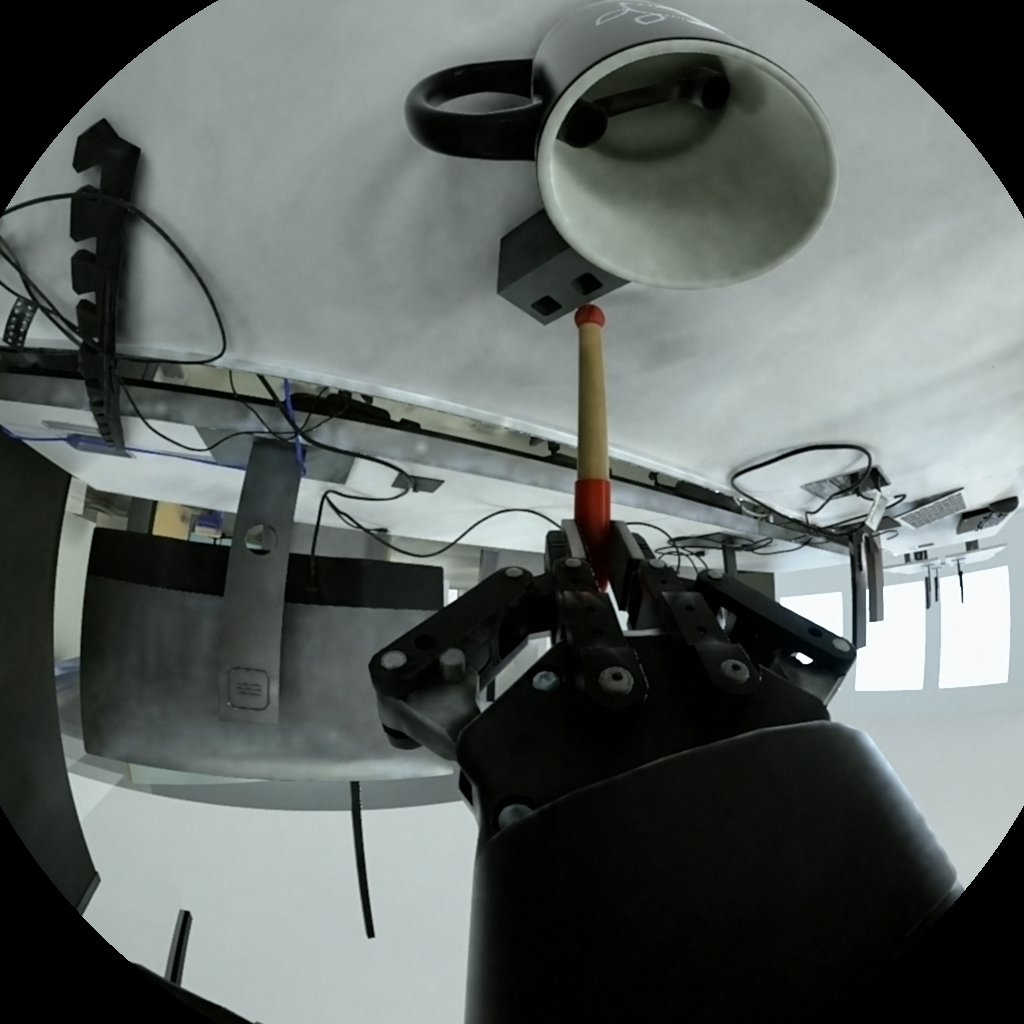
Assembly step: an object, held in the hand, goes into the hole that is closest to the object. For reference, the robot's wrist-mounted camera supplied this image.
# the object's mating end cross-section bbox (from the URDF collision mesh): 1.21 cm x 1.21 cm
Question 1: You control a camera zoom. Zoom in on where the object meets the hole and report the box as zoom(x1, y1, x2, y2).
zoom(490, 230, 660, 400)
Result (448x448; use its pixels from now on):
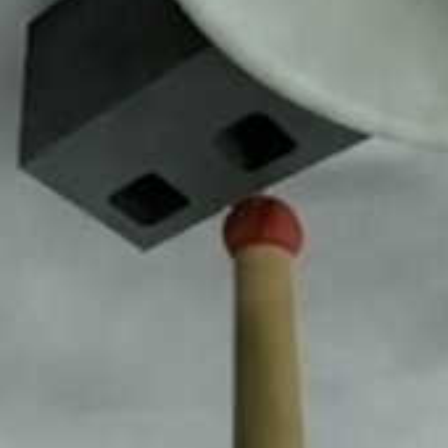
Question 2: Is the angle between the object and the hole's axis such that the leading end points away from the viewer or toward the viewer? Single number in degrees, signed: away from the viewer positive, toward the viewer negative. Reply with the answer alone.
-7
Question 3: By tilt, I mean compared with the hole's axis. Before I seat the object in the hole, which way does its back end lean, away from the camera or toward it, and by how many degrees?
Away from the camera, by 7 degrees.
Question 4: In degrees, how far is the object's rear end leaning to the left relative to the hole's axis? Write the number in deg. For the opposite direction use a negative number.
+2
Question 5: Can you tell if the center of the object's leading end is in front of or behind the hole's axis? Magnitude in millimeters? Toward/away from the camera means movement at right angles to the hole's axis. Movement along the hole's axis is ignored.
behind, 7.5 mm
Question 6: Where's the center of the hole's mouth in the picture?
(253, 142)
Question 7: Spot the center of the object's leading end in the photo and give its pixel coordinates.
(261, 206)
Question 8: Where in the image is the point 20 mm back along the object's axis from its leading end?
(265, 297)
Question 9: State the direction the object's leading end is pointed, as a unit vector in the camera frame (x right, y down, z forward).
[0.04, -0.99, 0.10]
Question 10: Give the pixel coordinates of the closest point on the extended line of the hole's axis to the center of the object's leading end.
(257, 180)
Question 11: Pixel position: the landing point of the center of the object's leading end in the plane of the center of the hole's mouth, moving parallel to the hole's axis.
(258, 169)
